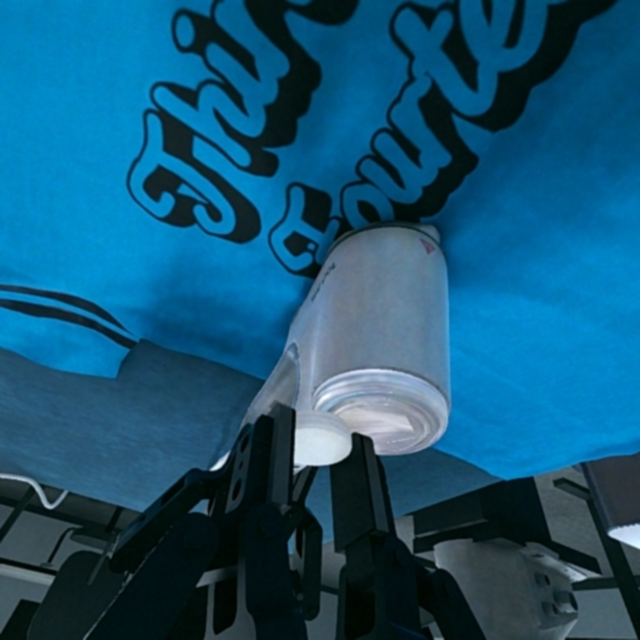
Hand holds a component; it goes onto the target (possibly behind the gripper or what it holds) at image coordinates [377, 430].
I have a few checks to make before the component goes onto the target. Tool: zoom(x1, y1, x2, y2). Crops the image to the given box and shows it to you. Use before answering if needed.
zoom(150, 230, 470, 550)
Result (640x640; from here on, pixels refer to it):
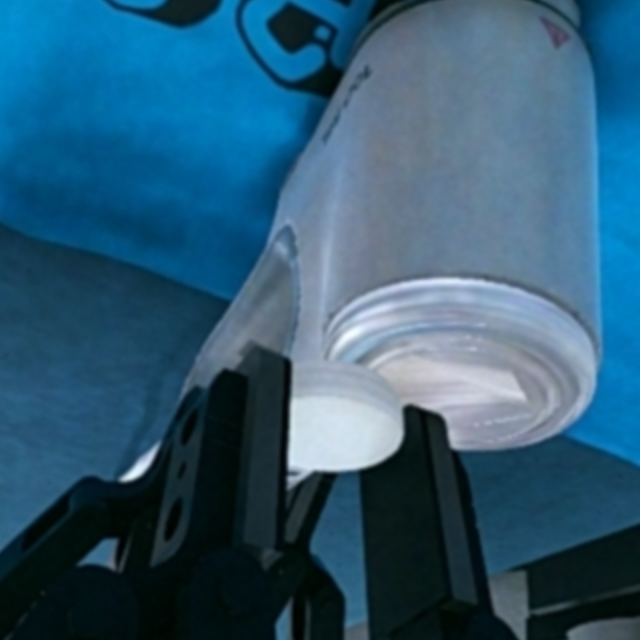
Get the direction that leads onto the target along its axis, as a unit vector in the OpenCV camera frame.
[0.14, -0.69, 0.71]
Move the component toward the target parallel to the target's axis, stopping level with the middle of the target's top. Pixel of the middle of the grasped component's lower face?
(330, 381)
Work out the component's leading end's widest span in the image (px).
135 px
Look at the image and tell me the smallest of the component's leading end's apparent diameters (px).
72 px
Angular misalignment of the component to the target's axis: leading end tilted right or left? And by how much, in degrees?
Left, 6°
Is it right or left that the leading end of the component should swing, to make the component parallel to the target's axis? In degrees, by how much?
Right, 6°
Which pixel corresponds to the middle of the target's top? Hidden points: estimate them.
(454, 400)
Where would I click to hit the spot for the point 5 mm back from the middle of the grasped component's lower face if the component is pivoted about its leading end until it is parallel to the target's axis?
(324, 420)
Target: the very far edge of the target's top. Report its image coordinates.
(444, 444)
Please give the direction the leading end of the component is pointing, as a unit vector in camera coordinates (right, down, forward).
[0.03, -0.67, 0.74]
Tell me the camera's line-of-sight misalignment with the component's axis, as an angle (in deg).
60°
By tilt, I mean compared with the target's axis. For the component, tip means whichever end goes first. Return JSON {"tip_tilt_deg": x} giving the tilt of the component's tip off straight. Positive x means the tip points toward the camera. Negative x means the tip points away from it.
{"tip_tilt_deg": -2}
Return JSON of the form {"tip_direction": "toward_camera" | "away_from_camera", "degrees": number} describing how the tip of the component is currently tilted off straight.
{"tip_direction": "away_from_camera", "degrees": 2}
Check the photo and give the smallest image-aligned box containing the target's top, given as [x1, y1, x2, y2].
[358, 346, 554, 445]
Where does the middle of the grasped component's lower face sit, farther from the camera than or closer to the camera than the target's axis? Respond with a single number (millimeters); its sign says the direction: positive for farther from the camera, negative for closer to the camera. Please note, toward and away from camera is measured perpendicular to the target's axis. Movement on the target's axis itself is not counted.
-1.7
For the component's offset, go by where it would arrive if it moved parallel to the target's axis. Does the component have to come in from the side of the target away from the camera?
No
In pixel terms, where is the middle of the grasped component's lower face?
(327, 397)
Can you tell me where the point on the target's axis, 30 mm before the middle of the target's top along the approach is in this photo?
(450, 559)
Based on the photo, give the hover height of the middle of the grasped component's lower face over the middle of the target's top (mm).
3.7 mm
